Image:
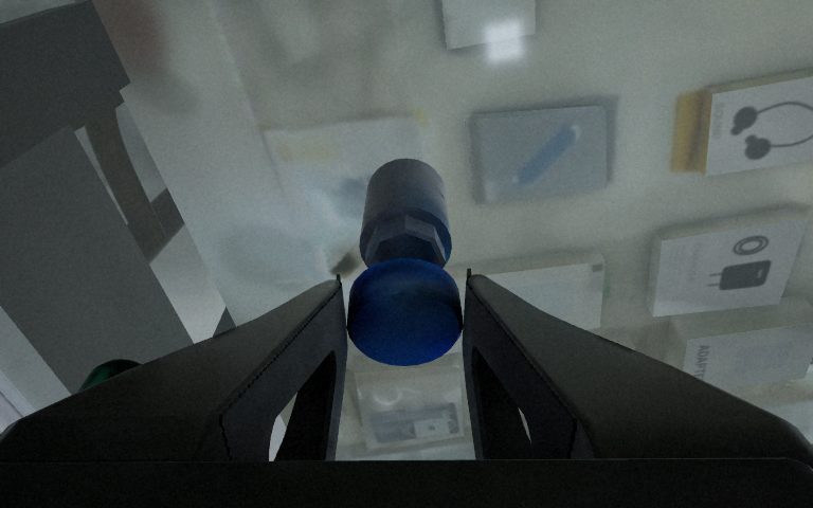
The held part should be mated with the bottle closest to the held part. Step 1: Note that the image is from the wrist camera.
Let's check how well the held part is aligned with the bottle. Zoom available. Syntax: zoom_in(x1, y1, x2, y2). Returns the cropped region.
zoom_in(300, 210, 490, 400)
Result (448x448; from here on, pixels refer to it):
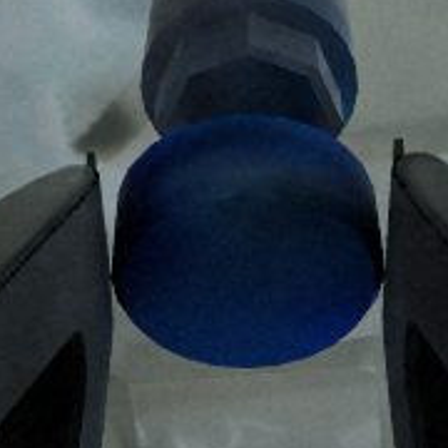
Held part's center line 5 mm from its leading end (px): [247, 249]
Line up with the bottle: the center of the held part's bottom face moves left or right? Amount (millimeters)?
0 mm
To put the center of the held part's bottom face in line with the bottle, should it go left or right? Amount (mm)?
0 mm
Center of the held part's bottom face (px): [246, 213]
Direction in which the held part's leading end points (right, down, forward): [-0.02, -0.64, 0.77]
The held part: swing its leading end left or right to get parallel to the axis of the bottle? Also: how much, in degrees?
2 degrees right
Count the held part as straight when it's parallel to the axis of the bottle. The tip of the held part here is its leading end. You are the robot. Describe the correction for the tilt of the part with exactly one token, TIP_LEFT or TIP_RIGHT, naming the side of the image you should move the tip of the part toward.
TIP_RIGHT
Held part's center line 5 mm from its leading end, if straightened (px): [245, 245]
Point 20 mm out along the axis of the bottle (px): [247, 242]
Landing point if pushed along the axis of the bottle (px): [247, 125]
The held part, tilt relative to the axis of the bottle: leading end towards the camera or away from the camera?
Towards
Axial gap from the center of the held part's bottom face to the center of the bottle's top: 15 mm
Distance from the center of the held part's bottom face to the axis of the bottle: 0 mm
